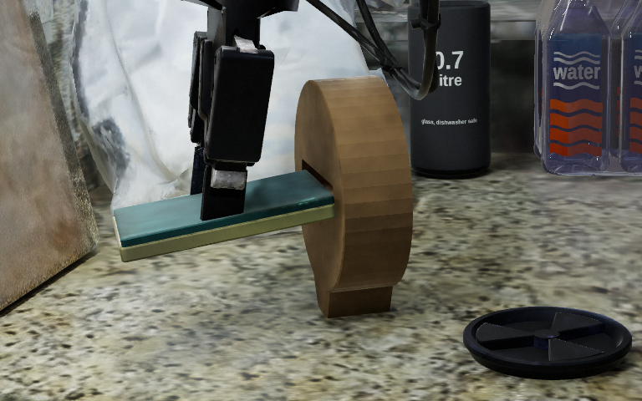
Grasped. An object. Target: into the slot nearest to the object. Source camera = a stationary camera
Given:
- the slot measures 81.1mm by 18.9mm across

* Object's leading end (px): (321, 192)
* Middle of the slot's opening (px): (316, 186)
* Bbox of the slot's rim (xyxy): [302, 160, 333, 215]
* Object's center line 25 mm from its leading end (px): (279, 201)
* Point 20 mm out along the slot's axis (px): (284, 189)
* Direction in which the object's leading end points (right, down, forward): [0.96, -0.20, 0.18]
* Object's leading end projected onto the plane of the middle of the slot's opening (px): (326, 191)
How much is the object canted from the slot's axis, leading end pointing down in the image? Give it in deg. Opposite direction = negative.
-7
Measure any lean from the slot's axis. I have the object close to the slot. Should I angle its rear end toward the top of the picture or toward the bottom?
Top
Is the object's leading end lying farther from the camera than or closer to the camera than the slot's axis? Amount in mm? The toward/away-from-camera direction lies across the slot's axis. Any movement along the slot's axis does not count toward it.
Unclear from this view: probably between 35.0 mm closer and 22.0 mm closer. A closer look or another angle would help.
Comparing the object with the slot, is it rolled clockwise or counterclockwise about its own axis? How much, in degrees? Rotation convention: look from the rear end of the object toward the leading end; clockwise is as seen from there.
0°
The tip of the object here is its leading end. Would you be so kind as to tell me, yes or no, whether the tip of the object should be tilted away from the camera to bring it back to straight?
Yes
